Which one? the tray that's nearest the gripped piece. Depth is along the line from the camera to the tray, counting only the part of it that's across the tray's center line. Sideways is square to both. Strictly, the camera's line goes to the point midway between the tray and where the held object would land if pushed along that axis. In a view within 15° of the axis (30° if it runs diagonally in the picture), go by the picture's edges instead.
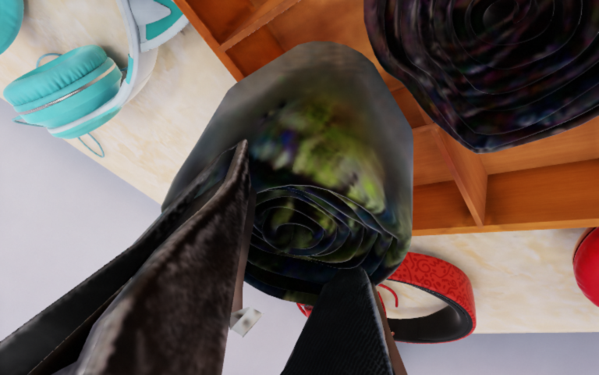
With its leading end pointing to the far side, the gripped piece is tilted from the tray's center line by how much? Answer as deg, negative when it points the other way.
4
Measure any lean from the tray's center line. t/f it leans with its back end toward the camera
true
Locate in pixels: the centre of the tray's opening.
(321, 86)
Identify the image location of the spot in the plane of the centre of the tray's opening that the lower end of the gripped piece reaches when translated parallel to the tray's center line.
(337, 92)
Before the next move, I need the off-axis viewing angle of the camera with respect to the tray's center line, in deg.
39
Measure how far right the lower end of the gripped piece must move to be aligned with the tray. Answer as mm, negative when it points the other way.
-9.0
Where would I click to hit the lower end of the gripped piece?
(316, 132)
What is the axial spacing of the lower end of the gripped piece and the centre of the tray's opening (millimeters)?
32.4
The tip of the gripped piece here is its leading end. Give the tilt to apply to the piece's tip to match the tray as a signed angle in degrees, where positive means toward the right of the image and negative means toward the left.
+9°
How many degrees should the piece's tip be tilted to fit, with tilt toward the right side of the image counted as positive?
9°
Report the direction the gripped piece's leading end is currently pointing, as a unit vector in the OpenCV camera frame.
[0.21, -0.76, 0.62]
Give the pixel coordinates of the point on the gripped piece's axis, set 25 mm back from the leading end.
(306, 171)
